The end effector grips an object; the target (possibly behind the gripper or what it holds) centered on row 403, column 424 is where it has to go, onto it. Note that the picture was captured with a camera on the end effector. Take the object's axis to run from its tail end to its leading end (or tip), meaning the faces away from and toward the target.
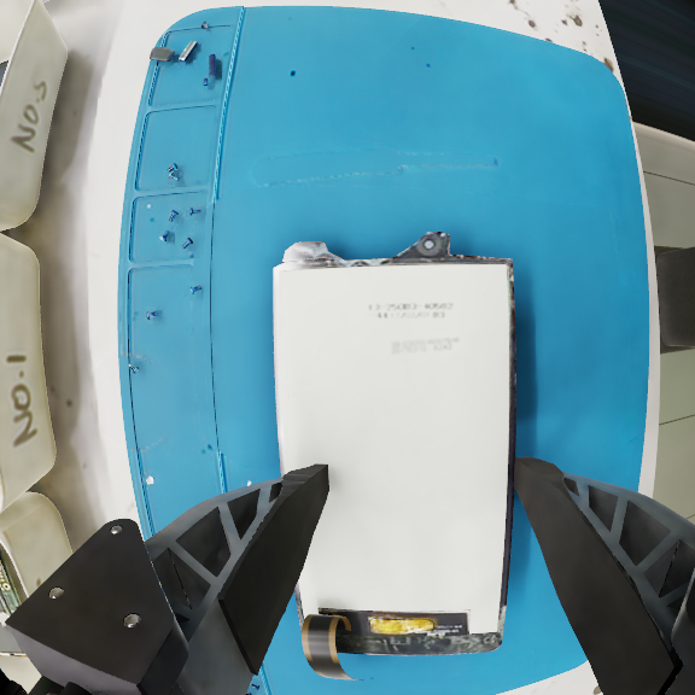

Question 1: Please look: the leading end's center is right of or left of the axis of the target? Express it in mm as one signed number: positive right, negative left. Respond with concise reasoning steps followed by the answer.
Leading end at x=396, y=499, target at x=424, y=403
Gap along the axis ≈ 15.6 mm
Pushed straight on, it lands at x=386, y=481
Its miss has a component of 37.7 px left
Scale that way ≈ 2.96 px/mm
Offset = 37.7 / 2.96 = 12.7 mm
So: -12.7

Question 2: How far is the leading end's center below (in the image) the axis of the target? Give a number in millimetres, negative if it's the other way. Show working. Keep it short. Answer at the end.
Leading end at x=396, y=499, target at x=424, y=403
Gap along the axis ≈ 15.6 mm
Pushed straight on, it lands at x=386, y=481
Its miss has a component of 76.2 px down in the image
Scale that way ≈ 2.9 px/mm
Offset = 76.2 / 2.9 = 26.3 mm
So: 26.3

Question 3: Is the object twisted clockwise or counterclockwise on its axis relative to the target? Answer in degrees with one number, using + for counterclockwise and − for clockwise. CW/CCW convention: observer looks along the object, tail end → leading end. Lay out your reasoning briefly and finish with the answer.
Across its leading end, its midline runs from x=282, y=496 to x=513, y=494
Matched to the target, that would run from x=282, y=495 to x=513, y=495
So it's rolled about 1° counterclockwise
So: 1

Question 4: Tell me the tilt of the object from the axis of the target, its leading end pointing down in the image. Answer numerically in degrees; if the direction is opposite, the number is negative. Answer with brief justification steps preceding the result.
Leading end at x=396, y=499
10 mm back along its center line: x=394, y=512
If it were straight, that would be at x=403, y=512
The difference has a component of 0.6 px up in the image
At about 3.19 px/mm, that's 0.6 / 3.19 = 0.2 mm
Its tail end leans asin(0.2 / 10) = 1° that way, so its leading end points down in the image
So: 1
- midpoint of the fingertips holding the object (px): x=422, y=488
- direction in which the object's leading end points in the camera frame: [0.03, -0.02, 1.00]
